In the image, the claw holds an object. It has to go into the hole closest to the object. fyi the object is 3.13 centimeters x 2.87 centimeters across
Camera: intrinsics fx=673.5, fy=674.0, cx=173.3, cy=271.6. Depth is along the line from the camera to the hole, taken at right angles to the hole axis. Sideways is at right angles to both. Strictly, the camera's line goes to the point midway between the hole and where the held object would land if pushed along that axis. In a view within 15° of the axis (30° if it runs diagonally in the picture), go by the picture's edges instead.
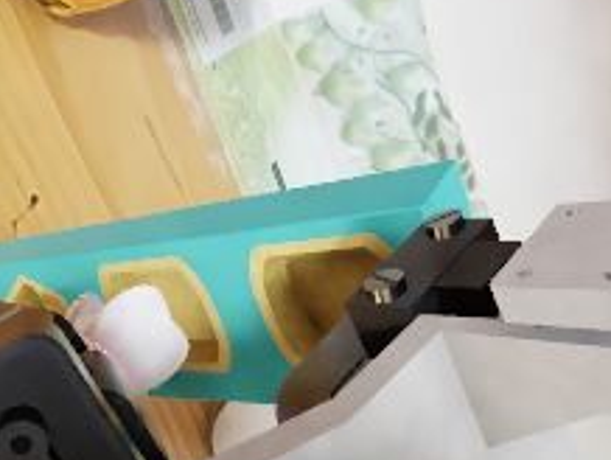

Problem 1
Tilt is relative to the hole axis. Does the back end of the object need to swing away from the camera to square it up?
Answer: No
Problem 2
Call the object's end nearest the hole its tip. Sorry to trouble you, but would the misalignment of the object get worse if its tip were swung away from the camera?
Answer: No
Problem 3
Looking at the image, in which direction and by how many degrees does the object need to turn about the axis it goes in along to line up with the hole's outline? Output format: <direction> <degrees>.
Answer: clockwise 4.8
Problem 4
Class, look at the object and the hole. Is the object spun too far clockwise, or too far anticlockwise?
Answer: anticlockwise
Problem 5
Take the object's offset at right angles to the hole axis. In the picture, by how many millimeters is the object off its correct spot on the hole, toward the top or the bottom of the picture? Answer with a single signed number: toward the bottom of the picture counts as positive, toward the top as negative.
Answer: -4.1 mm
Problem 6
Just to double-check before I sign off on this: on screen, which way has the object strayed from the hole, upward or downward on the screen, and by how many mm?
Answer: Upward, 4.1 mm
